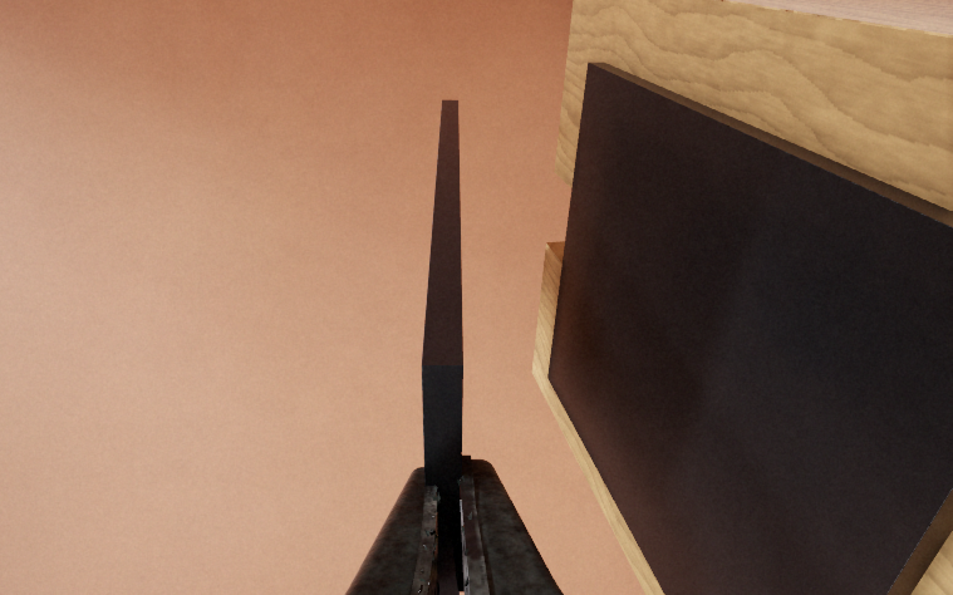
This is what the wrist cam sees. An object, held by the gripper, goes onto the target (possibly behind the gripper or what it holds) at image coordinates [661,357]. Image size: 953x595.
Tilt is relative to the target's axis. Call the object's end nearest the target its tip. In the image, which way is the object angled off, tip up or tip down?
Tip down
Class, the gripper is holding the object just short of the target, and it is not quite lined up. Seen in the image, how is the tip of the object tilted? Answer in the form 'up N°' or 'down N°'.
down 6°
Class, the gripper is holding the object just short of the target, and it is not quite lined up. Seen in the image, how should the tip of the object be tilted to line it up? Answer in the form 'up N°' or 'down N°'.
up 6°
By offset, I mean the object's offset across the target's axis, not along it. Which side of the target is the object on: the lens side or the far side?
the far side
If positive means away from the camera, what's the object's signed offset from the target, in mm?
+22.6 mm
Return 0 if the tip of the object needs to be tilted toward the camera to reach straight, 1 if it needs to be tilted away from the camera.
1
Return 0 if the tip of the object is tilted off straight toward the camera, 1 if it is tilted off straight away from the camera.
0
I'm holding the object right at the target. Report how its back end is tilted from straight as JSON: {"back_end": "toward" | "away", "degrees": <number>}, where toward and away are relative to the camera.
{"back_end": "away", "degrees": 10}
